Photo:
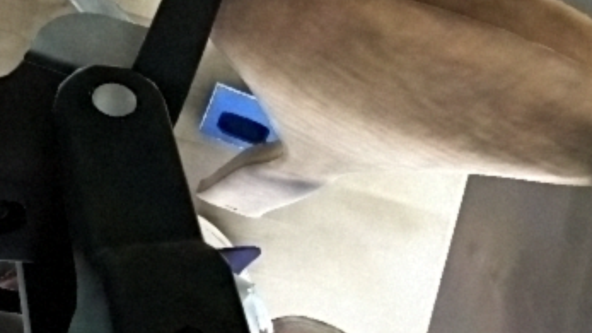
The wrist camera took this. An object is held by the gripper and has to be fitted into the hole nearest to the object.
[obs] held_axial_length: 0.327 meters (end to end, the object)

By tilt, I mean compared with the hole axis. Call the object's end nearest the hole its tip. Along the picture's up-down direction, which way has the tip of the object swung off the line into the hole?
Downward

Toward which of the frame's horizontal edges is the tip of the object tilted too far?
Toward the bottom edge

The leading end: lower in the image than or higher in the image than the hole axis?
lower

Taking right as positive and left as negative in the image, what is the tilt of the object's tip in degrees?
-5°

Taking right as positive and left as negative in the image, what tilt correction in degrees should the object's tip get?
5°
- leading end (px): (227, 199)
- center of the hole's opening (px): (243, 128)
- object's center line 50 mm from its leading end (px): (243, 190)
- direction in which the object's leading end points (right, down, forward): [-0.21, 0.33, 0.92]
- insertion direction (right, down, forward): [-0.13, 0.13, 0.98]
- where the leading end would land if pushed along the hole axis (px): (218, 139)
